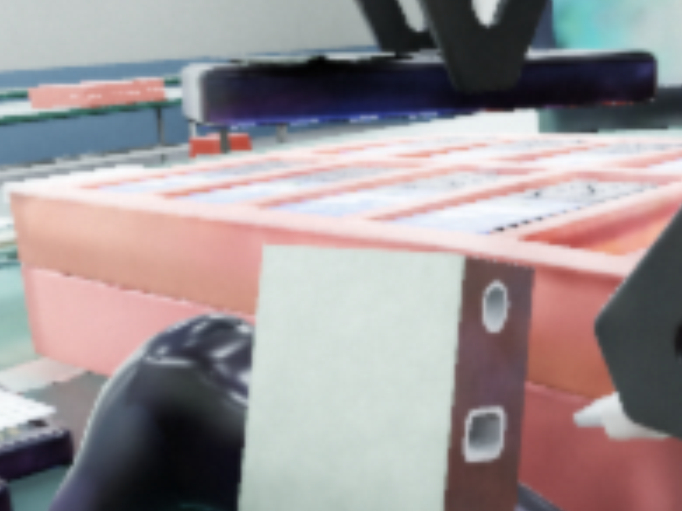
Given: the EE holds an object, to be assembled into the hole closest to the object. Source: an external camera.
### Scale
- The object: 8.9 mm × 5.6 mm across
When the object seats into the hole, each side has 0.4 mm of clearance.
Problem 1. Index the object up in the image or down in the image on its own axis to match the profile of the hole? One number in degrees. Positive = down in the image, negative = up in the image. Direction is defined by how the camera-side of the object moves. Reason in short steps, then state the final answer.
Across its leading end, its midline runs from [586, 406] to [590, 418]
Matched to the hole, that would run from [587, 405] to [588, 418]
So it's rolled about 22° down in the image
=> -22
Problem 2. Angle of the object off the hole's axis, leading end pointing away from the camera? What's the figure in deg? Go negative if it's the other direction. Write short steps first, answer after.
If it were straight, the object would be seen about 66° from end-on
It's seen about 47° from end-on
Its rear end leans 66 - 47 = 19° towards the camera, so its leading end points away from the camera
=> 19
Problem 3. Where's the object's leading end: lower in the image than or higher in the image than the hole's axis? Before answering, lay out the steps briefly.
Leading end at [588, 412], hole at [484, 434]
Gap along the axis ≈ 18.2 mm
Pushed straight in, it lands at [478, 398]
Its miss has a component of 35.0 px up in the image
Scale that way ≈ 6.67 px/mm
Offset = 35.0 / 6.67 = 5.2 mm
=> Higher
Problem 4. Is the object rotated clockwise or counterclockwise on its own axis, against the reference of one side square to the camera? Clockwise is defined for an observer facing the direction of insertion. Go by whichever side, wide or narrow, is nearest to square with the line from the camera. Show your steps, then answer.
Across its leading end, its midline runs from [586, 406] to [590, 418]
Square to the camera, that would run from [587, 405] to [588, 418]
So it's rolled about 22° counterclockwise
=> Counterclockwise
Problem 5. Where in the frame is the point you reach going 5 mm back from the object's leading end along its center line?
[614, 411]
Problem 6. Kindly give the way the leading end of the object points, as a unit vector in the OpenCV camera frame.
[-0.67, 0.13, 0.73]
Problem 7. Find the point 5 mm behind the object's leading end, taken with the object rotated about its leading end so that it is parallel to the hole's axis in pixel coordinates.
[620, 416]
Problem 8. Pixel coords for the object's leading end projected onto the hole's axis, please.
[593, 450]
